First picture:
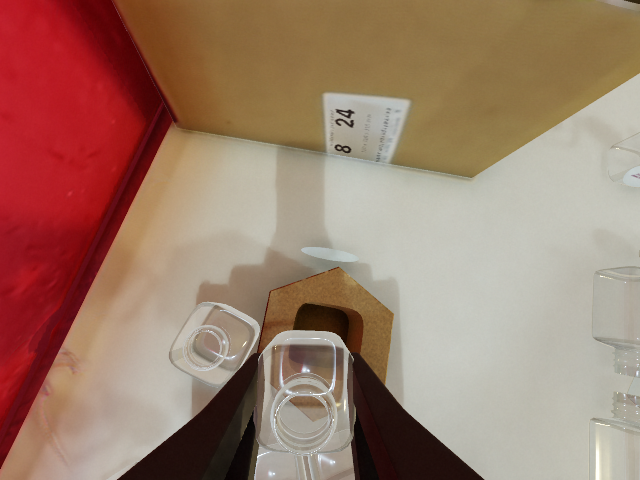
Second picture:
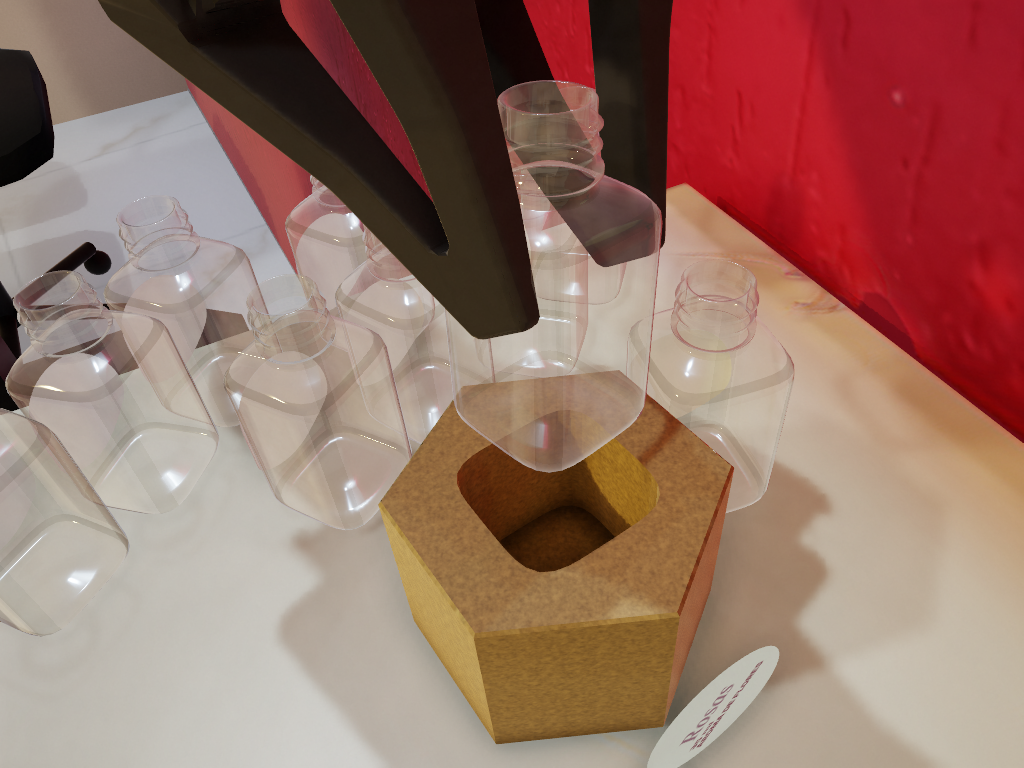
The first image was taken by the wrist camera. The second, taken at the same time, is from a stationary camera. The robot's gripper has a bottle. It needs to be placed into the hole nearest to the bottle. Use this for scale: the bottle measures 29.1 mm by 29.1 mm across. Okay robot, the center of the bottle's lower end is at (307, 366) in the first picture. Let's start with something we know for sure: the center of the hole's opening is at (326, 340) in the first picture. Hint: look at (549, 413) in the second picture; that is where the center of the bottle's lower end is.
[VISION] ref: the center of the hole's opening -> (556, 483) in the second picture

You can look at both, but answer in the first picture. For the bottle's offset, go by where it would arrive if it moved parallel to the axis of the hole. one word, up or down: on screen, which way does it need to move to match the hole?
up

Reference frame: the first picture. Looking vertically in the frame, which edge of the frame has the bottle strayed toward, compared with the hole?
The bottom edge

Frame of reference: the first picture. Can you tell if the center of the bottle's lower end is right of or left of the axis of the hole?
left

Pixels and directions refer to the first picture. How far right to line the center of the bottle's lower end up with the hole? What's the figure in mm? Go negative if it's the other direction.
9

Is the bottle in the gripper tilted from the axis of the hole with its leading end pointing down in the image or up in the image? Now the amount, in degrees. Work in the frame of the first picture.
up, 3°

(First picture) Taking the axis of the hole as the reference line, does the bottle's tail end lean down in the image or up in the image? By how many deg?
down, 3°

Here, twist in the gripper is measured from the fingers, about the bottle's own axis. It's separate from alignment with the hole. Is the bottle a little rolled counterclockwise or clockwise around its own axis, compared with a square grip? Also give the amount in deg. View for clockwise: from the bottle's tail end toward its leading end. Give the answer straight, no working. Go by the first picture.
clockwise, 1°

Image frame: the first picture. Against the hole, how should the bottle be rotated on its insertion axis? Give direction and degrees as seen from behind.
Clockwise 9°

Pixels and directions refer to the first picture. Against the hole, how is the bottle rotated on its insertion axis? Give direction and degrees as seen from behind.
Anticlockwise 9°

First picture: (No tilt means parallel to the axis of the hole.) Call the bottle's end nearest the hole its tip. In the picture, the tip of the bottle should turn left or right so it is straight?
left

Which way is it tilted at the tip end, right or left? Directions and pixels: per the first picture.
right
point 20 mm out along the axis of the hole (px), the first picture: (334, 345)
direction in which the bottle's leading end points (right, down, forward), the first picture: [-0.02, 0.16, 0.99]
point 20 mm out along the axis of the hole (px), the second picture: (552, 407)
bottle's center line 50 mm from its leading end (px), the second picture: (548, 158)
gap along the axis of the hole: 5 mm
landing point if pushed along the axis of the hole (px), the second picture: (550, 430)
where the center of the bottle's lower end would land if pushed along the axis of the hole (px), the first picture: (306, 365)
